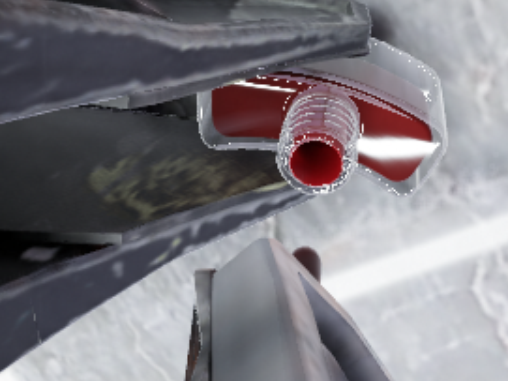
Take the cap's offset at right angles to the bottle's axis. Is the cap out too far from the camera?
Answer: No
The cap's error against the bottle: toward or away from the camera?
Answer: Toward
